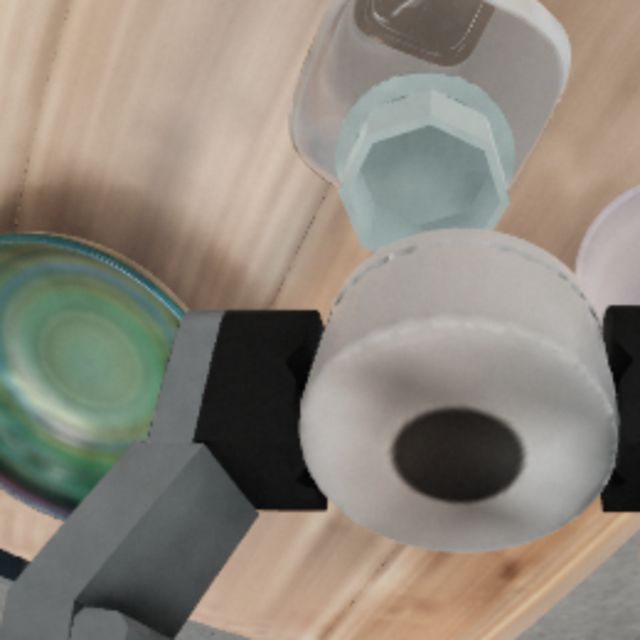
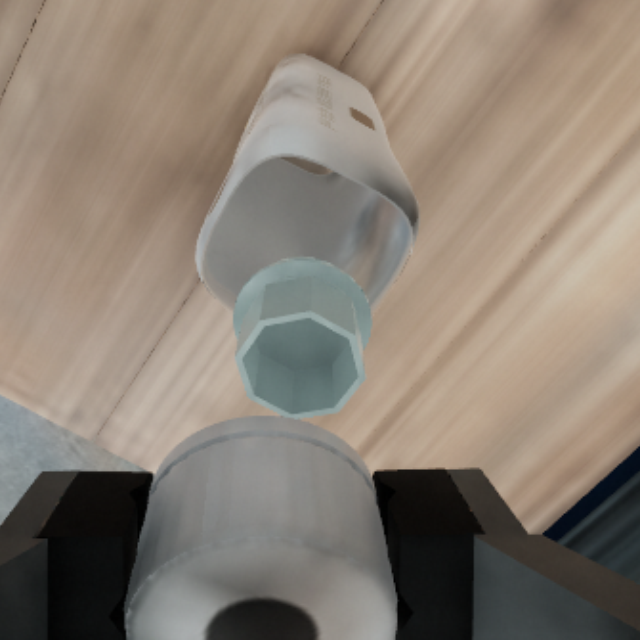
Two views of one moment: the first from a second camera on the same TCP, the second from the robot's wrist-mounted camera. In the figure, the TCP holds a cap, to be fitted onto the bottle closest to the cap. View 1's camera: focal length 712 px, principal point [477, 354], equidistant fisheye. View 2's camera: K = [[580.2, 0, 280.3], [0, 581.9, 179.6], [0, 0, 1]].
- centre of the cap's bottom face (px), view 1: [464, 350]
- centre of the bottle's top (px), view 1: [424, 196]
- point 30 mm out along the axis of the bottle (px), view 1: [422, 304]
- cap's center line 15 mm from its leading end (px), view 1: [459, 441]
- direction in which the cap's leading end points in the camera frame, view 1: [0.02, -0.60, 0.80]
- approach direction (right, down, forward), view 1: [-0.06, -0.61, 0.79]
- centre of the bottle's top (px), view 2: [300, 368]
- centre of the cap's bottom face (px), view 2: [263, 502]
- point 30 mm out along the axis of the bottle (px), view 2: [295, 497]
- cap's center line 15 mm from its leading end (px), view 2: [261, 614]
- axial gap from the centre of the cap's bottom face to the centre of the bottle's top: 34.4 mm
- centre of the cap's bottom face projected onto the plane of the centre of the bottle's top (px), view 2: [277, 351]
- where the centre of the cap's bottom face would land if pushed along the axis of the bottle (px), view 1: [454, 216]

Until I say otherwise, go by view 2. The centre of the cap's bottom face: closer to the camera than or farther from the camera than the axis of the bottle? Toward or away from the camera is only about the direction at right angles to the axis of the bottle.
closer

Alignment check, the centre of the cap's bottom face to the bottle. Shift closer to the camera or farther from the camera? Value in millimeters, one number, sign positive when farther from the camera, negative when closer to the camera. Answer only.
3.5

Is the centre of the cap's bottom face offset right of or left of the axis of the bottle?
left

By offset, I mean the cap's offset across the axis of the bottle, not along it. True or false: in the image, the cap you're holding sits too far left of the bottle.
True

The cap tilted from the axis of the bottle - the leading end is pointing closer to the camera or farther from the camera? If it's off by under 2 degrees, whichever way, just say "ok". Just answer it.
ok

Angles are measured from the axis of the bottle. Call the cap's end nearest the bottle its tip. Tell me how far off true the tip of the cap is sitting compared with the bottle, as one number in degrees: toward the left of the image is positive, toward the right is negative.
4°

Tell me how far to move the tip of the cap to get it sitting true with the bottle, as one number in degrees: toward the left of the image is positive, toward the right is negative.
-4°

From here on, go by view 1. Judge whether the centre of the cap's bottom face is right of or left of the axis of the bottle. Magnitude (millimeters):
right, 4.6 mm

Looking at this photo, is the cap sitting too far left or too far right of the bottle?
It's sitting too far right.
